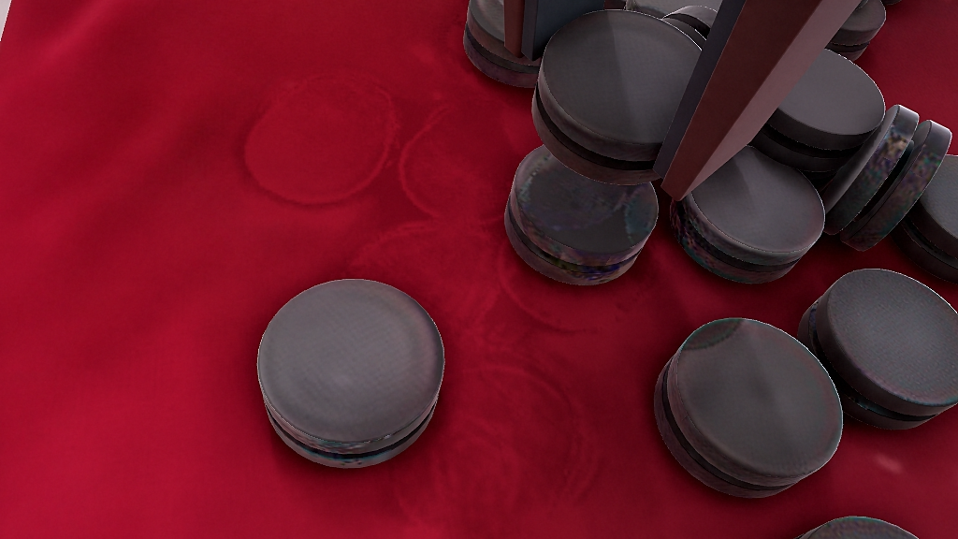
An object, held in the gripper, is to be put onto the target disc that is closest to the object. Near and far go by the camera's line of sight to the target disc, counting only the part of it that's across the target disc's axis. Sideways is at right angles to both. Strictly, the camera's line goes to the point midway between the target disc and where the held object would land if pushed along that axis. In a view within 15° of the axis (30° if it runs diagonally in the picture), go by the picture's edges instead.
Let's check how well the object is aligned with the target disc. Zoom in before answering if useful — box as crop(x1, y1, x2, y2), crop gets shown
crop(390, 20, 710, 340)
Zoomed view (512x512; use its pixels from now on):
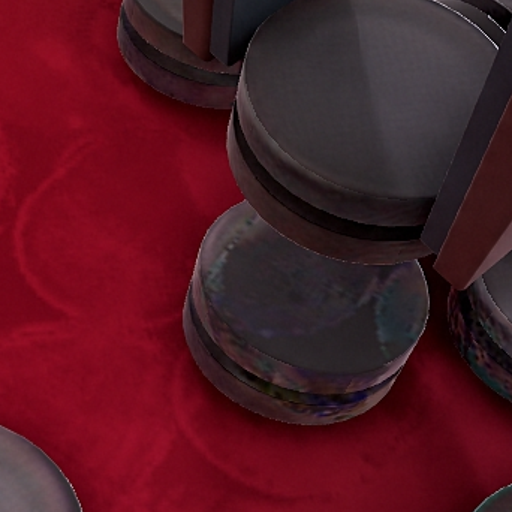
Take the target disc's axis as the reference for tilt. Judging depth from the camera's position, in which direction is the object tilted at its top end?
Toward the camera's position
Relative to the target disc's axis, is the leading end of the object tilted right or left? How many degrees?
0°
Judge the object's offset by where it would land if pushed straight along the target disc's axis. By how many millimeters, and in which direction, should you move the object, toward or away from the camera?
2.4 mm toward the camera
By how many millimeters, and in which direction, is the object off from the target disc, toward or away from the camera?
2.4 mm away from the camera
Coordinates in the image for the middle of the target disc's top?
[315, 276]
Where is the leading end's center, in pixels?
[355, 157]
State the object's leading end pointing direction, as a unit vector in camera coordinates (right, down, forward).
[-0.09, 0.46, 0.88]
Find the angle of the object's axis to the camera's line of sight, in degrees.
42
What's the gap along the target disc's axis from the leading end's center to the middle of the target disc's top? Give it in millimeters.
20.0 mm
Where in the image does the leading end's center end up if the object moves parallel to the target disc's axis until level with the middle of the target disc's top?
[312, 262]
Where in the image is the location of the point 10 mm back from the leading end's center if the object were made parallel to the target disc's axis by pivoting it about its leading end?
[381, 95]
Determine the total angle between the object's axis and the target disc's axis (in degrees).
8
